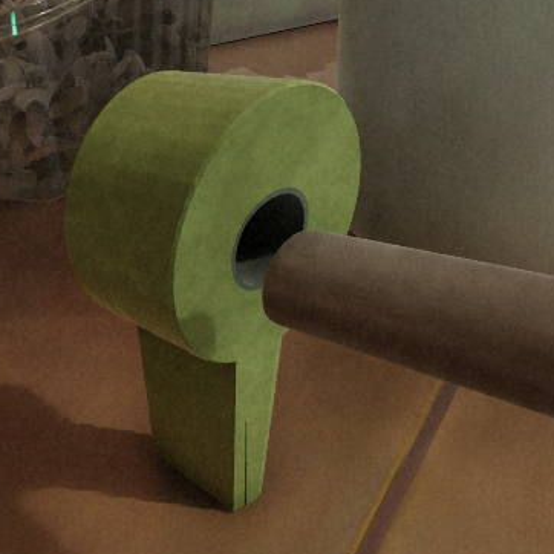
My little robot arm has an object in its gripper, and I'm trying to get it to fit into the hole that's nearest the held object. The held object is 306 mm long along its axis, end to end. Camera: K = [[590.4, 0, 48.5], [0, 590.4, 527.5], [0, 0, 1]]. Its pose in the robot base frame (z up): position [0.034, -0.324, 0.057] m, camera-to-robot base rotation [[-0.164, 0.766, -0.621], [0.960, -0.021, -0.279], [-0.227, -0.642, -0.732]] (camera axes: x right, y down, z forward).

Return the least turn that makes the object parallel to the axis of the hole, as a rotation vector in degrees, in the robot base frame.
[-1, 1, -4]
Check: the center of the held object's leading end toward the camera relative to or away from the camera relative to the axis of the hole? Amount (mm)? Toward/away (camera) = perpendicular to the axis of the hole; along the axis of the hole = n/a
8.6 mm toward
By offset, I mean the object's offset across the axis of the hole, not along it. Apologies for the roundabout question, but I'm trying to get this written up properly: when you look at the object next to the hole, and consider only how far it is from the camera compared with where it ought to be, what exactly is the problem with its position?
It's too close to the camera
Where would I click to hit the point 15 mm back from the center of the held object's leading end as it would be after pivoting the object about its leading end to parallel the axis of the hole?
(385, 310)
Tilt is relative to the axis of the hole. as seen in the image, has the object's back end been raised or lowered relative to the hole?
it's been raised.
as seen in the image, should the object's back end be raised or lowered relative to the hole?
it should be lowered.
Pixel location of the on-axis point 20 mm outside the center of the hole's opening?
(394, 278)
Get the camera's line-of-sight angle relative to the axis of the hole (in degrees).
52.5
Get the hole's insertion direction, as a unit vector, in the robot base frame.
[-0.74, -0.68, 0.00]
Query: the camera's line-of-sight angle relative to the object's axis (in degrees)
57.0
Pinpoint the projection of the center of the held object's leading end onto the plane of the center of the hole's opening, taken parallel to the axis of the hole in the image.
(223, 254)
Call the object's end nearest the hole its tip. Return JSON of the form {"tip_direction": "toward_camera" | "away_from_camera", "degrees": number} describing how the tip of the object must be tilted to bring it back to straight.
{"tip_direction": "away_from_camera", "degrees": 2.5}
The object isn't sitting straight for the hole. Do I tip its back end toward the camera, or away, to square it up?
Toward
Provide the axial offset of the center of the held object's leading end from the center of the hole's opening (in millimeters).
10.4
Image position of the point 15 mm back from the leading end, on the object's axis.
(392, 303)
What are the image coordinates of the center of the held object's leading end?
(281, 274)
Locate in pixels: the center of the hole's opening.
(270, 240)
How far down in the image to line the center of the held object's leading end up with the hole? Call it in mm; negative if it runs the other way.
-3.5
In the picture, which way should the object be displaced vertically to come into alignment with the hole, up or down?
Up
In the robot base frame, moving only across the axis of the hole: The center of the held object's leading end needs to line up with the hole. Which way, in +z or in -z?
-z
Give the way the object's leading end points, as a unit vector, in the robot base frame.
[-0.69, -0.73, -0.02]
